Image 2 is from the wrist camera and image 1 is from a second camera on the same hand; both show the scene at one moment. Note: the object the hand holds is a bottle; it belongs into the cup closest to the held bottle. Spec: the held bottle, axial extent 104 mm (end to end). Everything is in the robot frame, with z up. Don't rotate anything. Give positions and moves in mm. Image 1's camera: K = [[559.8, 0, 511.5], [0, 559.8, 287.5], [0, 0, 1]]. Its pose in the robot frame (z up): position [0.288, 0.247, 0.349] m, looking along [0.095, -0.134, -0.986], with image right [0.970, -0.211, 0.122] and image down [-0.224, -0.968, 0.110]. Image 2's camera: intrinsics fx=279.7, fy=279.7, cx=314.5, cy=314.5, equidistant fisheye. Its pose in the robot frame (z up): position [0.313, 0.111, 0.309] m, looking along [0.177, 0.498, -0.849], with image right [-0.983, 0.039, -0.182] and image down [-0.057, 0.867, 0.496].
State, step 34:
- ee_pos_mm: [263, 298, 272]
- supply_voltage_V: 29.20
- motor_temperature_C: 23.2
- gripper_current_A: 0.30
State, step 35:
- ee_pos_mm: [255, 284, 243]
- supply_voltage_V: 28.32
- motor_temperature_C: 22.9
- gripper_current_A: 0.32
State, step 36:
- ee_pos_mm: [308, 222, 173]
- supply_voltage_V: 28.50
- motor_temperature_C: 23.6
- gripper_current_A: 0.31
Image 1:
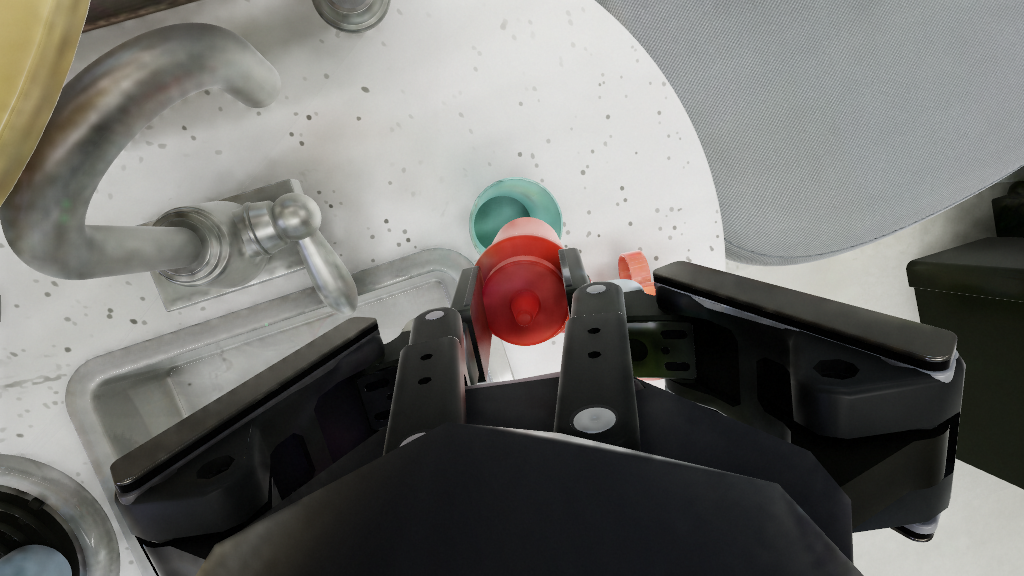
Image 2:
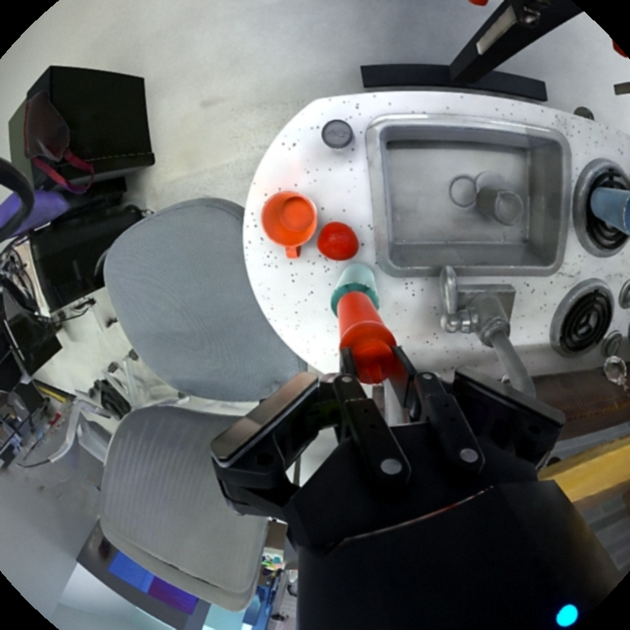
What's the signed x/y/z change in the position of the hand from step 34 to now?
[45, -76, -99]

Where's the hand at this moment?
[308, 222, 173]

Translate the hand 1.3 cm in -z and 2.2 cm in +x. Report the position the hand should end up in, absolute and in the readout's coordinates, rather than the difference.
[330, 222, 160]
